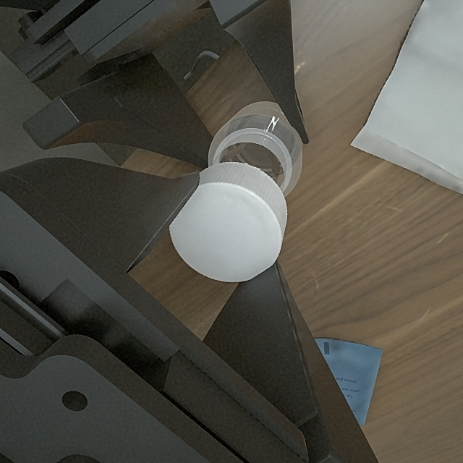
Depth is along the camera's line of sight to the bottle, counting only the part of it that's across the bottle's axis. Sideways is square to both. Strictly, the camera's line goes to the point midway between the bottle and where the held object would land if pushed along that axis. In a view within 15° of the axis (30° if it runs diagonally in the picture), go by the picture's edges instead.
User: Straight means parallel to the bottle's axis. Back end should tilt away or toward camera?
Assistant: toward

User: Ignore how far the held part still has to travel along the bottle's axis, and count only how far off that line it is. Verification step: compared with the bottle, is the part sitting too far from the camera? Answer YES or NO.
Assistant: YES

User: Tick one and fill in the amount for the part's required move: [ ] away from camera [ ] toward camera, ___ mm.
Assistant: Toward camera, 1.9 mm

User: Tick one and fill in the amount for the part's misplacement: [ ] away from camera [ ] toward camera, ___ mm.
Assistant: Away from camera, 1.9 mm
